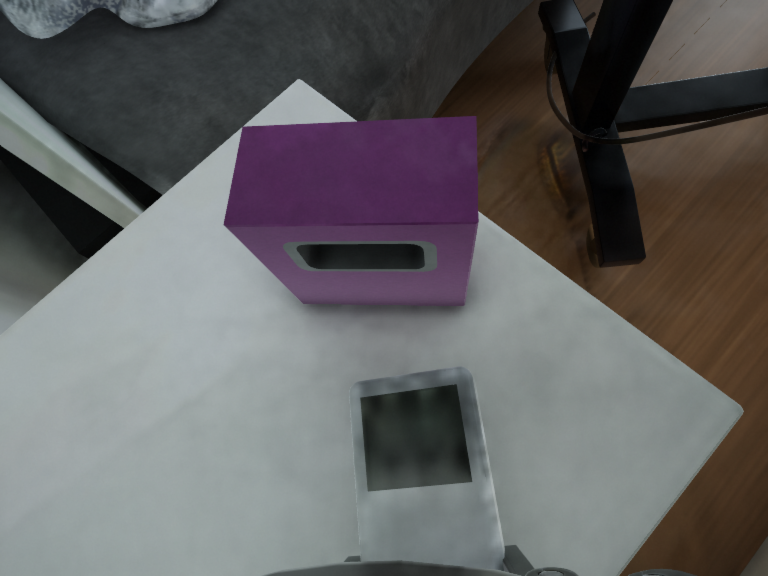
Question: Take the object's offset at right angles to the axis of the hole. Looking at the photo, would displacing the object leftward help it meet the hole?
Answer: Yes
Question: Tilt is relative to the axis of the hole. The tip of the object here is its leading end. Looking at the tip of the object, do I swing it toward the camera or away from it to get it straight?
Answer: Toward
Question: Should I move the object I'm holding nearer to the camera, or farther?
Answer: I should move it farther.
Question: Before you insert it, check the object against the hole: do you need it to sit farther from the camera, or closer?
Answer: Farther
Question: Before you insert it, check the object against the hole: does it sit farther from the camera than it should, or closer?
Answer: Closer
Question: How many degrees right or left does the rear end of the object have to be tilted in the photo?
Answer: 9° left.
